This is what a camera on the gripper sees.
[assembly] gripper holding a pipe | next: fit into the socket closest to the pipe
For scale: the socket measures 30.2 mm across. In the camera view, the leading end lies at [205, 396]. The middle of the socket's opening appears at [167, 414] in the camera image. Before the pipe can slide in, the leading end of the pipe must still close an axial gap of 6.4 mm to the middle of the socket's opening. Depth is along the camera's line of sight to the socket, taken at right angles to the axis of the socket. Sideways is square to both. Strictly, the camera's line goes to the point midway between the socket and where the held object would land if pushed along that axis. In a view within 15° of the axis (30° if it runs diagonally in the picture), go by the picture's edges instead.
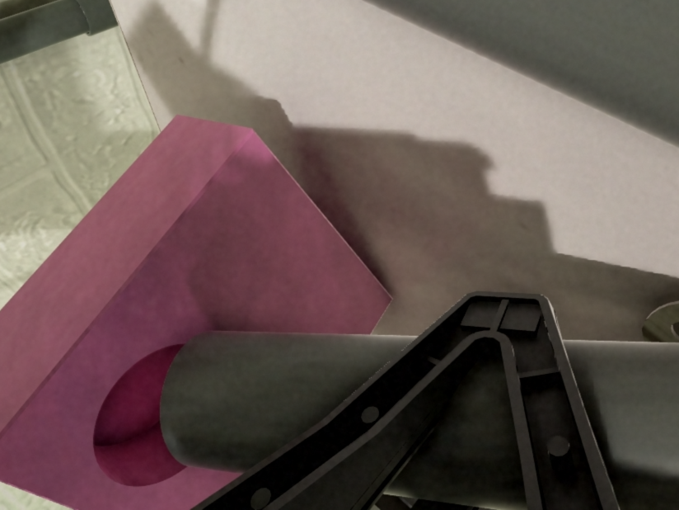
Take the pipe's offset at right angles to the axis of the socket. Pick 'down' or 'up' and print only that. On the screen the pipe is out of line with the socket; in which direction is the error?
up

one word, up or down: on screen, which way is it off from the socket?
up

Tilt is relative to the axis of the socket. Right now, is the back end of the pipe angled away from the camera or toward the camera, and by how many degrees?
Away from the camera, 4.4 degrees

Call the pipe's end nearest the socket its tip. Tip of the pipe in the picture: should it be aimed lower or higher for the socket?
higher
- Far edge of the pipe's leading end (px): [236, 425]
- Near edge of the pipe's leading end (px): [169, 364]
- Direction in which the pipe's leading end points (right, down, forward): [-0.91, 0.07, 0.40]
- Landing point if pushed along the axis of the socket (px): [188, 384]
